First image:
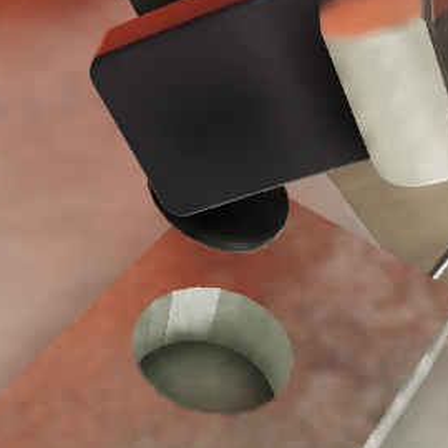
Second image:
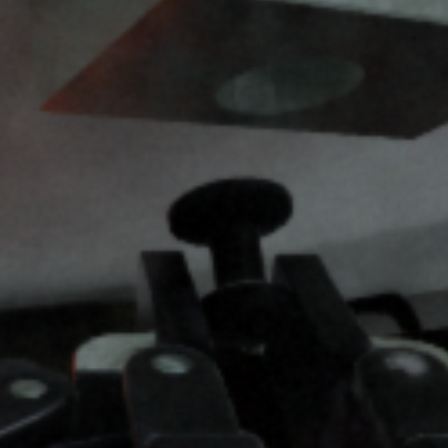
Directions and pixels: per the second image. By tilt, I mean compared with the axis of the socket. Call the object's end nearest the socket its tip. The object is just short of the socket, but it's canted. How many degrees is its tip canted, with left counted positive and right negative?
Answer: +2°
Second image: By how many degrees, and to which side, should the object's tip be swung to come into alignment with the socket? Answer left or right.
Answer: 2 degrees, right
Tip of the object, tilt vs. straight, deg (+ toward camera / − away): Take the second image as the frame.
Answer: -12°
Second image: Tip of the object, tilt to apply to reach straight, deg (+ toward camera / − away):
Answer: 12°
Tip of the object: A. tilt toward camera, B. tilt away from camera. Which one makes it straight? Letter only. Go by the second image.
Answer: A
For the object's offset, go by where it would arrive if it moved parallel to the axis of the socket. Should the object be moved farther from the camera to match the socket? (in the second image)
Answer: No
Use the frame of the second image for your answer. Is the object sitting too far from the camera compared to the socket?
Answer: Yes
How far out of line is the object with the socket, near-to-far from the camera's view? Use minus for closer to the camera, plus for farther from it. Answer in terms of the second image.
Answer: +1.3 mm
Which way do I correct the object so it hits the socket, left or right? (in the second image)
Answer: right
